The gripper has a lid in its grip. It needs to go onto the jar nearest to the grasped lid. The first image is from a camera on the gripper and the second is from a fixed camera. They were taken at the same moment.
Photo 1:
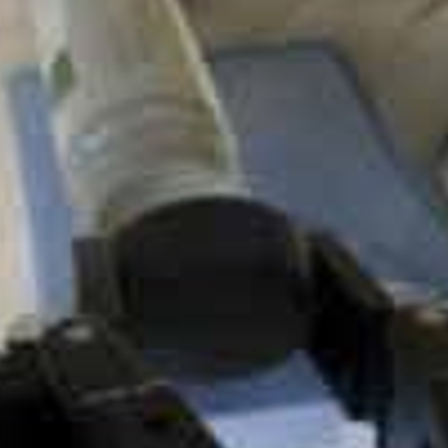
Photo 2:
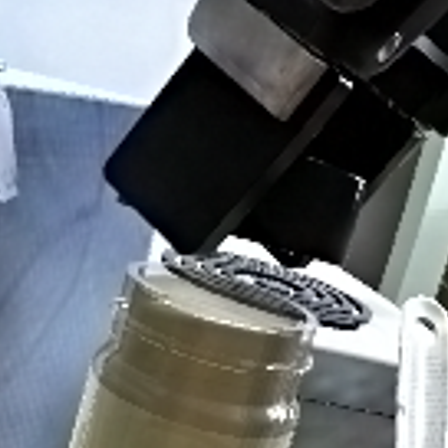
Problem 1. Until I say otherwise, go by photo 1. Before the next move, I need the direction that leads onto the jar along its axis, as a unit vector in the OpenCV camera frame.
[-0.13, -0.70, 0.71]

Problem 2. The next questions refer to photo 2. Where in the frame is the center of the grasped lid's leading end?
(230, 233)

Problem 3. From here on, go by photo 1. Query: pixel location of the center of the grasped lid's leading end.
(201, 265)

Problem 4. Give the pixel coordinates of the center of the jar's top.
(166, 227)

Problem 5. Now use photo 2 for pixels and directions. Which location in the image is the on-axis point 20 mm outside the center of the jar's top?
(252, 188)

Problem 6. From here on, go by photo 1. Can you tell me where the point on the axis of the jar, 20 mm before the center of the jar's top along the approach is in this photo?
(188, 300)

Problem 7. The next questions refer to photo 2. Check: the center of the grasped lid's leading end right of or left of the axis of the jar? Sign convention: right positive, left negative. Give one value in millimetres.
-1.6

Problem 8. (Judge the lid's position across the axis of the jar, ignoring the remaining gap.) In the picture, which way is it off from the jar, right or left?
left

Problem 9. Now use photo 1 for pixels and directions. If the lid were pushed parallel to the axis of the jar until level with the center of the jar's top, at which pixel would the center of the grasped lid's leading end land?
(188, 224)

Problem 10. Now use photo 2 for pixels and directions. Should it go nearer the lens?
No

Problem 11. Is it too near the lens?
Yes

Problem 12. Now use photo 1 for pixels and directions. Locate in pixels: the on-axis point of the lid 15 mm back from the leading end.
(212, 327)

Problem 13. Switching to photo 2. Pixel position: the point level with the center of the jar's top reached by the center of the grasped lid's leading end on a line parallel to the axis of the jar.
(213, 295)

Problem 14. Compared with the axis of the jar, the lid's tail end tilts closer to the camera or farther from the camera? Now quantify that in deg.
farther, 7°

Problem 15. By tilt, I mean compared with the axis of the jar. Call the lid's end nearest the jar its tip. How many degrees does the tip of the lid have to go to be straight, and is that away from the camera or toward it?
7°, away from the camera

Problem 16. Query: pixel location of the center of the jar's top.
(223, 293)

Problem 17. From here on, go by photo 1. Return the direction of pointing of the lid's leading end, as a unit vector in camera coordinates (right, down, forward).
[-0.02, -0.74, 0.68]
